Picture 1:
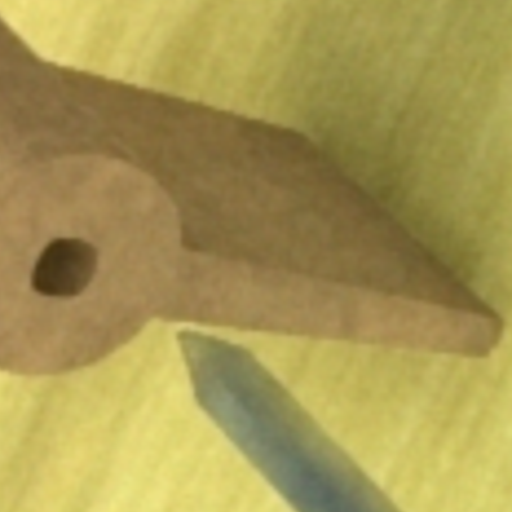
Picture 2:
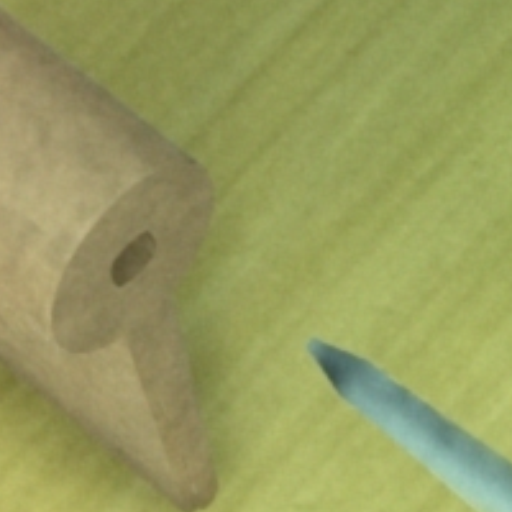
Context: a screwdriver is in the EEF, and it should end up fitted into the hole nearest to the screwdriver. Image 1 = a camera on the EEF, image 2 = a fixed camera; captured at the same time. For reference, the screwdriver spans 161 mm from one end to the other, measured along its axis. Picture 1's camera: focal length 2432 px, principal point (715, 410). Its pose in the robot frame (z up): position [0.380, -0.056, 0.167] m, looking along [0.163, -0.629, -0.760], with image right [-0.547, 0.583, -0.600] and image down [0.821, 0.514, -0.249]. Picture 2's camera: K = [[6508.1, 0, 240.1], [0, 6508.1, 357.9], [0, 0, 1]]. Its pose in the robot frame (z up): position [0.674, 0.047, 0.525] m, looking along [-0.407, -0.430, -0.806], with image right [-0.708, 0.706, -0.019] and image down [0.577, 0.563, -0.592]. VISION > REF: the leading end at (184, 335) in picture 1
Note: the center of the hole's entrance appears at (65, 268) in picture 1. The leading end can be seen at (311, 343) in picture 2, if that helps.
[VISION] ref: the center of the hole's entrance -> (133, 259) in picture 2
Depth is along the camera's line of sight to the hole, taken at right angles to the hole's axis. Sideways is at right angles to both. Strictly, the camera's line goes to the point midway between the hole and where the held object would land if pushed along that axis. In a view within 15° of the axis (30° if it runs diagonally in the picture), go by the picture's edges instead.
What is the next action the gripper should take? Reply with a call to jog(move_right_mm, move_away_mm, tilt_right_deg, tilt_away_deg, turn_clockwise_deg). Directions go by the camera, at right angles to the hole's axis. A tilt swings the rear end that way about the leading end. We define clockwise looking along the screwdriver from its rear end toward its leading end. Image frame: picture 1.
jog(-3.6, 2.4, 0, 0, 0)
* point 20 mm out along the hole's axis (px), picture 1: (171, 389)
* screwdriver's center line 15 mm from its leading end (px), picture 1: (276, 434)
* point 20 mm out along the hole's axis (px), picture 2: (287, 382)
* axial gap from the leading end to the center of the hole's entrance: 19 mm
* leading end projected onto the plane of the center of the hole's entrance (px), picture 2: (165, 227)
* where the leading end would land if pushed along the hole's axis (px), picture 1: (83, 223)

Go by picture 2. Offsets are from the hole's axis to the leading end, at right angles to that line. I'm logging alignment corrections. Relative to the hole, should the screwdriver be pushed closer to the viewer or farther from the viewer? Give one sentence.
It should be pushed closer to the viewer.

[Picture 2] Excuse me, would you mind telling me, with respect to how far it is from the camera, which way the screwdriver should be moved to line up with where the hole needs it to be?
Nearer the camera
